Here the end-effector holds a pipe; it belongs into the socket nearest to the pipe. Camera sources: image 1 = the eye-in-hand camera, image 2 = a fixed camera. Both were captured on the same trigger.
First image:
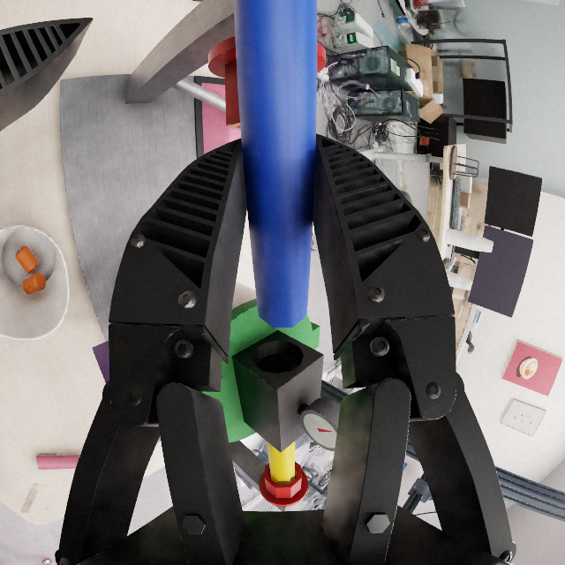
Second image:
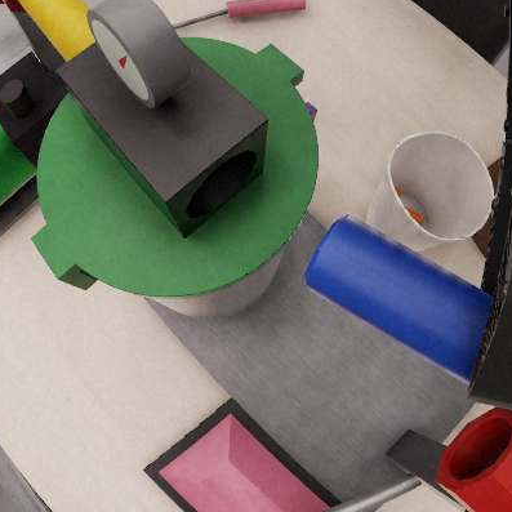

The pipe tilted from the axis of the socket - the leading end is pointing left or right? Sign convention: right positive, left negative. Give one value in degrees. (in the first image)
0.3
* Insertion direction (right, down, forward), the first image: [0.02, 0.91, 0.42]
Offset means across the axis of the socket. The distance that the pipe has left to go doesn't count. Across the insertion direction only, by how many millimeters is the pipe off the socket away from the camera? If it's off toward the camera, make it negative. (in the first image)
-12 mm
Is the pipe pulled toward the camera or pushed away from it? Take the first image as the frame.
pulled
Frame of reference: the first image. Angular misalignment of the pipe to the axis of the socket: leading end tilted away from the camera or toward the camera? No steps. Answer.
Away
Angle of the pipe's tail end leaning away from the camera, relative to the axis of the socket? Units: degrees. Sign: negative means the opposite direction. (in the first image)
-16.4
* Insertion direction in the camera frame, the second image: [-0.68, -0.69, 0.23]
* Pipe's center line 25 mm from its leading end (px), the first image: (281, 269)
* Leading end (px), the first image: (282, 311)
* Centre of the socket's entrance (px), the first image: (277, 355)
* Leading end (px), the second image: (324, 249)
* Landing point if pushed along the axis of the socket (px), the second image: (234, 159)
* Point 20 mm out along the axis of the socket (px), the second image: (265, 229)
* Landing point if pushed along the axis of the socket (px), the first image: (284, 369)
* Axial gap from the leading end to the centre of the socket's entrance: 37 mm
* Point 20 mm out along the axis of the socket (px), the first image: (276, 327)
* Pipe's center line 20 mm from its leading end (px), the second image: (386, 286)
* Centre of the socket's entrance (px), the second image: (222, 185)
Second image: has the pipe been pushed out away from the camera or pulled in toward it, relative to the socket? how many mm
pulled in toward the camera, 9 mm
